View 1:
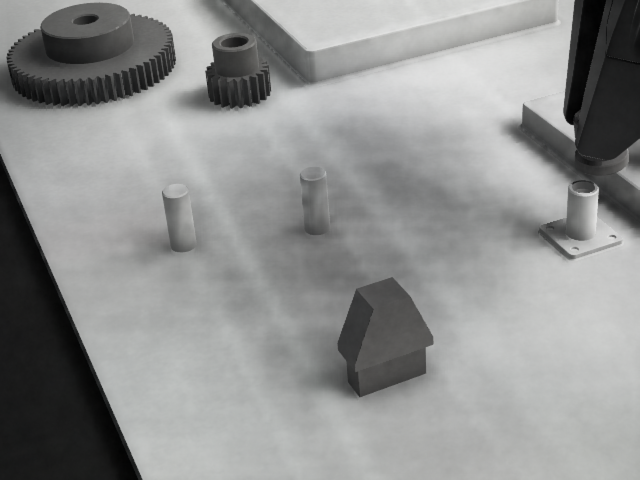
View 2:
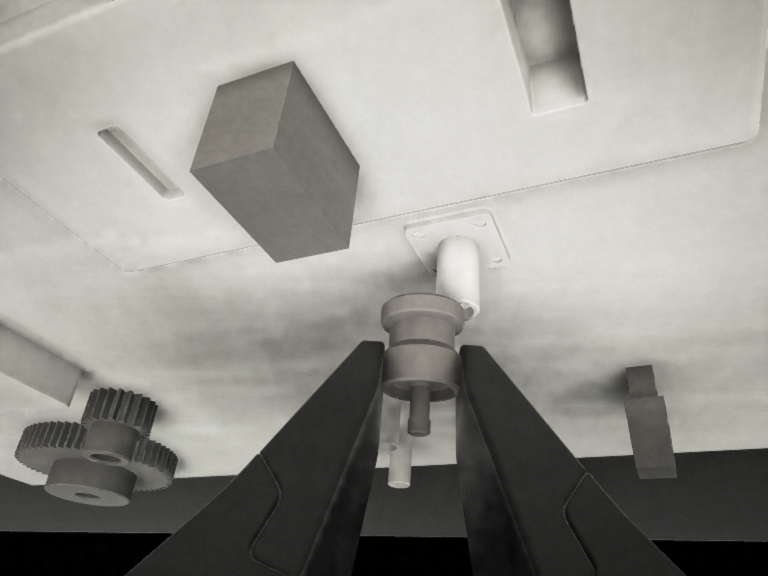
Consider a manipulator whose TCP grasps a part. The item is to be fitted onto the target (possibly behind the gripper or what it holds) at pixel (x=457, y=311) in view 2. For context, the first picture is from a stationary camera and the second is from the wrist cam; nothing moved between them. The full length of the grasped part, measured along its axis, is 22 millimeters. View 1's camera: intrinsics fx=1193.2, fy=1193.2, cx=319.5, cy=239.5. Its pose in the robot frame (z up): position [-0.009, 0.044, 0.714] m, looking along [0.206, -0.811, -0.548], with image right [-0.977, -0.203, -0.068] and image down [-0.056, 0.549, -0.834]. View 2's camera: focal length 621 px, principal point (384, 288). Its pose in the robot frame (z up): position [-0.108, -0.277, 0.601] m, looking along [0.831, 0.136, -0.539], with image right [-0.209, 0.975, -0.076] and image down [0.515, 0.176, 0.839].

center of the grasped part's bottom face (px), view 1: (601, 162)
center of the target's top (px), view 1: (583, 187)
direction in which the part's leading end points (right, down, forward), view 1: [0.18, 0.81, 0.55]
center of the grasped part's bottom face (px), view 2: (422, 309)
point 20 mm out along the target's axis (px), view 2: (455, 412)
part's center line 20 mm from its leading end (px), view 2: (419, 421)
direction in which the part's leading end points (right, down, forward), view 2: [0.06, -0.90, 0.44]
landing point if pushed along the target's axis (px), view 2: (423, 292)
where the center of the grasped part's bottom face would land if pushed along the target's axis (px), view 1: (600, 173)
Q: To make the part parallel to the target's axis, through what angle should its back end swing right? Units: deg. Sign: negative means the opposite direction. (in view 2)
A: -1
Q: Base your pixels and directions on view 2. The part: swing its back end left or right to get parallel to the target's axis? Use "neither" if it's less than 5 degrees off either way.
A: neither
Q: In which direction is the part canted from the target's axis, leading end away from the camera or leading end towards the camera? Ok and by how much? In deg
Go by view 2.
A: towards, 7 degrees
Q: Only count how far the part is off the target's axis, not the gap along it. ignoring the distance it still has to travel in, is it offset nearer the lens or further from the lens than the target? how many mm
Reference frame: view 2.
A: nearer the lens, 6.5 mm
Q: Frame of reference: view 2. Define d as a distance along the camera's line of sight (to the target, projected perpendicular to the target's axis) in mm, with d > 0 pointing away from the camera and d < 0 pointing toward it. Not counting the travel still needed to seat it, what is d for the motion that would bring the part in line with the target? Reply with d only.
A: 6.5
